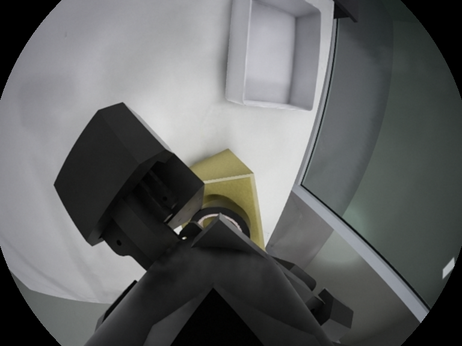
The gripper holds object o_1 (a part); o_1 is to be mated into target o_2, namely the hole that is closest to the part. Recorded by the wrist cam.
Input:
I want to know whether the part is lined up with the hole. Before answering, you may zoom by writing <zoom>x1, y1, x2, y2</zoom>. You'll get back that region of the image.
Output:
<zoom>170, 170, 300, 300</zoom>
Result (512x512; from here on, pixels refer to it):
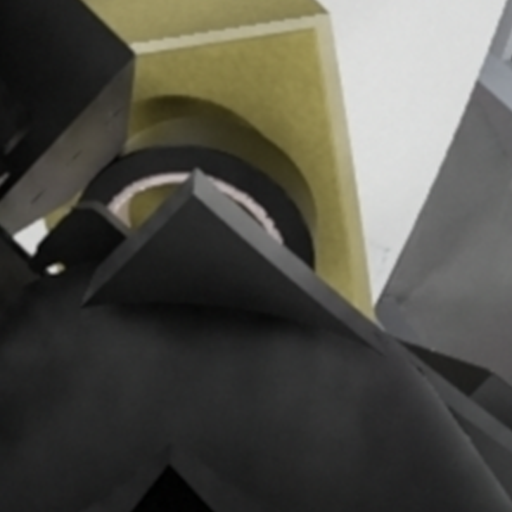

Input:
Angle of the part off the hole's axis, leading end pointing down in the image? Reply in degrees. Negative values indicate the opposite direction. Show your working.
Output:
Leading end at [205, 222]
10 mm back along its center line: [196, 241]
If it were straight, that would be at [192, 239]
The difference has a component of 1.5 px down in the image
At about 3.91 px/mm, that's 1.5 / 3.91 = 0.4 mm
Its rear end leans asin(0.4 / 10) = 2° that way, so its leading end points up in the image
So: -2

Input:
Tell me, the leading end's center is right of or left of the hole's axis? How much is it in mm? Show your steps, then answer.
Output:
Leading end at [205, 222], hole at [183, 204]
Gap along the axis ≈ 3.8 mm
Pushed straight in, it lands at [209, 216]
Its miss has a component of 26.4 px right
Scale that way ≈ 3.91 px/mm
Offset = 26.4 / 3.91 = 6.8 mm
So: Right, 6.8 mm

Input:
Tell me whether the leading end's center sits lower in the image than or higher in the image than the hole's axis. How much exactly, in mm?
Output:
Lower, 2.5 mm

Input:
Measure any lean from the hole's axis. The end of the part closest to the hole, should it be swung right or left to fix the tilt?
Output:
It should be swung right.

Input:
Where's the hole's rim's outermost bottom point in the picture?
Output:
[186, 300]

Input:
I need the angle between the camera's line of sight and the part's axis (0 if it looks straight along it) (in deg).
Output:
28 deg

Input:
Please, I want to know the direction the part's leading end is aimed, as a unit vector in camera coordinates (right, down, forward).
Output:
[0.13, -0.14, 0.98]

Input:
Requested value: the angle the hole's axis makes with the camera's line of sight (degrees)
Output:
29 deg

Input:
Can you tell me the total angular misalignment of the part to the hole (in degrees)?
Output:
7 deg

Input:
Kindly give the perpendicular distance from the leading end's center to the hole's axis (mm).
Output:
7.2 mm
